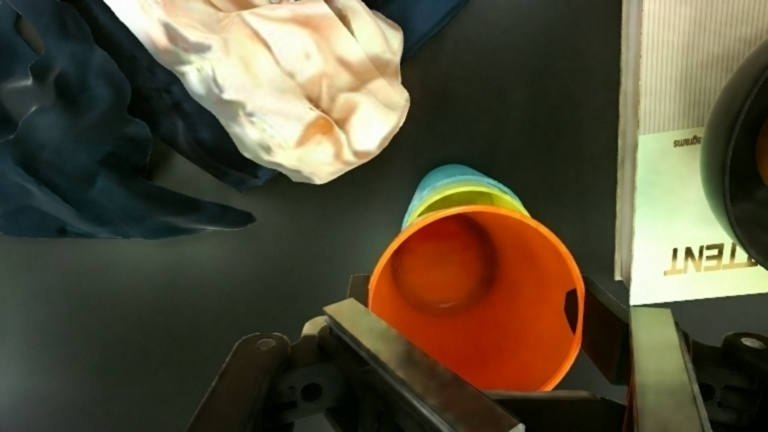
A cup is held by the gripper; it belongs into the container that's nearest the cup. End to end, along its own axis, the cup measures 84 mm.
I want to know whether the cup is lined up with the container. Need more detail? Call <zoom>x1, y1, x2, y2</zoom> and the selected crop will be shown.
<zoom>310, 132, 610, 432</zoom>
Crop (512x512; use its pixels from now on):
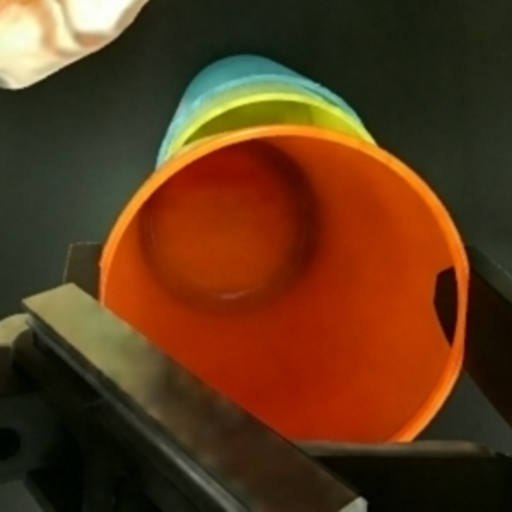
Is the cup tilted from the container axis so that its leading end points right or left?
Left
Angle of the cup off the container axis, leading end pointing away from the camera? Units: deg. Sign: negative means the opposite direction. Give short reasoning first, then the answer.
Leading end at [226, 222]
50 mm back along its center line: [254, 266]
If it were straight, that would be at [242, 307]
The difference has a component of 34.0 px towards the camera
At about 3.52 px/mm, that's 34.0 / 3.52 = 9.7 mm
Its tail end leans asin(9.7 / 50) = 11° that way, so its leading end points away from the camera
So: 11
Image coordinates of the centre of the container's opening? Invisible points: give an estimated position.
[271, 207]
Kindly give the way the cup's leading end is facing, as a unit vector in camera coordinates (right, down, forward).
[0.00, -0.12, 0.99]
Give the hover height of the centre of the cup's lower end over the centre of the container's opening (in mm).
10.6 mm
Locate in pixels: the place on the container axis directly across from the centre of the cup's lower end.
[276, 220]
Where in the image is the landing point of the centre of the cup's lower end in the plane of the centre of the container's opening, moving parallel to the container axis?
[224, 208]
